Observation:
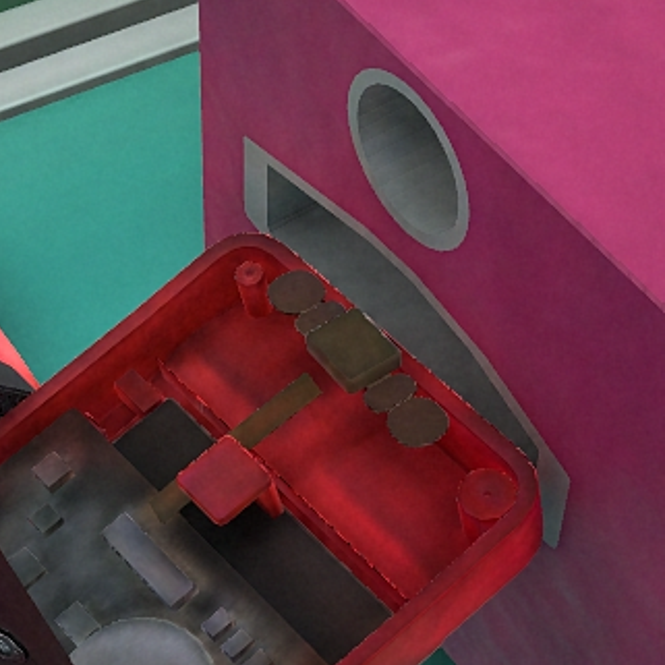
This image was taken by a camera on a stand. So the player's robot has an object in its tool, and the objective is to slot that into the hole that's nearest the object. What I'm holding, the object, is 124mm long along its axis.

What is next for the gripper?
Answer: Swing the object's tail end 11 deg toward the top of the picture and 7 deg to the near side, pivoting on its leading end. Shift the object 6 mm toward the top of the picture and 10 mm to the far side. Then slide it straight in.
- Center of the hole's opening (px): (394, 317)
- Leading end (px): (402, 358)
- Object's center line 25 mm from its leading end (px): (264, 474)
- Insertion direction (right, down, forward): [0.84, -0.43, 0.32]
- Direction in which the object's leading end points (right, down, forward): [0.76, -0.62, 0.21]
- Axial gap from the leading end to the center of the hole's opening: 6 mm
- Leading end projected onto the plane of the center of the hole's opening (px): (438, 338)
